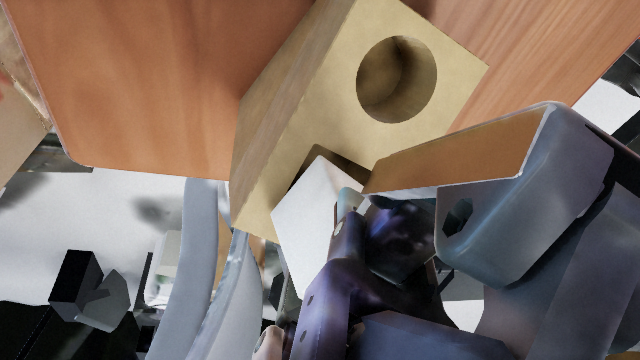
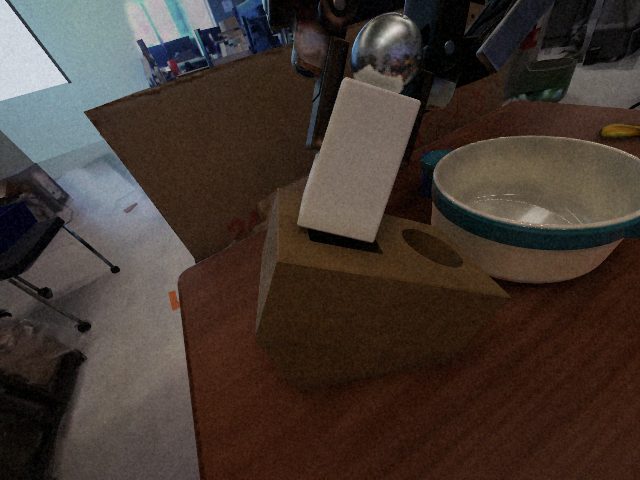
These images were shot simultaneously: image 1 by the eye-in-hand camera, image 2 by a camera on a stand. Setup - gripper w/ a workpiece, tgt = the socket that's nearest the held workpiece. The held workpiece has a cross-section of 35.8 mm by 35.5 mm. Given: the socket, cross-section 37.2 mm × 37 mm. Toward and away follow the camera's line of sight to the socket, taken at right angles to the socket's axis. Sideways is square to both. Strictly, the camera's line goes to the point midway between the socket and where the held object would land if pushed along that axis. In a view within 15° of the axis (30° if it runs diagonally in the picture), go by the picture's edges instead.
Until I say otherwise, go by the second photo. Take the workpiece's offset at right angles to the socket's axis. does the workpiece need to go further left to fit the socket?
no
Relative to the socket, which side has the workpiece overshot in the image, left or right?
Left
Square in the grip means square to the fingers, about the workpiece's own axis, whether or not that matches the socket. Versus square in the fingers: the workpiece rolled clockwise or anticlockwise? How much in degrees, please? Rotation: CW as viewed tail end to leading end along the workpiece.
Clockwise, 8°
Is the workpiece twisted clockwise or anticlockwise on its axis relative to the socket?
Clockwise
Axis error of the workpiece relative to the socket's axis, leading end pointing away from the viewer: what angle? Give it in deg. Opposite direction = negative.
-1
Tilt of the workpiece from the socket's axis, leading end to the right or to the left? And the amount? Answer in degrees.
Right, 3°
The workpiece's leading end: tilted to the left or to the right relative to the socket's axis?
Right
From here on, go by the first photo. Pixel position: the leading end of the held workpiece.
(323,204)
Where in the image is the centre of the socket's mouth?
(328,194)
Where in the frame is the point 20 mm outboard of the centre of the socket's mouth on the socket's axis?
(341,214)
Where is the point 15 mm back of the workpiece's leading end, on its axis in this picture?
(330,221)
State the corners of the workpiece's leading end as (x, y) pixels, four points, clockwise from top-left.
(319,153), (377,196), (328,250), (268,213)
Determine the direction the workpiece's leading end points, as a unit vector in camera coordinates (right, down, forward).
[-0.18, -0.42, 0.89]
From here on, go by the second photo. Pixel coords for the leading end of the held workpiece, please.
(334,218)
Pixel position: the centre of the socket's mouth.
(340,226)
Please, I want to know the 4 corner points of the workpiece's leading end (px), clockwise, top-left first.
(302,197), (362,212), (373,244), (296,226)
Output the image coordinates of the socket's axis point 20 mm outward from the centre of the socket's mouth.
(355,191)
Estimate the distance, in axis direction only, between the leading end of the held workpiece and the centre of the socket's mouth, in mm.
3.3 mm
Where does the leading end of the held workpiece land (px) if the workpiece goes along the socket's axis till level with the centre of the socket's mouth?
(331,224)
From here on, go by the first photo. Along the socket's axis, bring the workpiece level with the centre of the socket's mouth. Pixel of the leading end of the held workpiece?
(322,201)
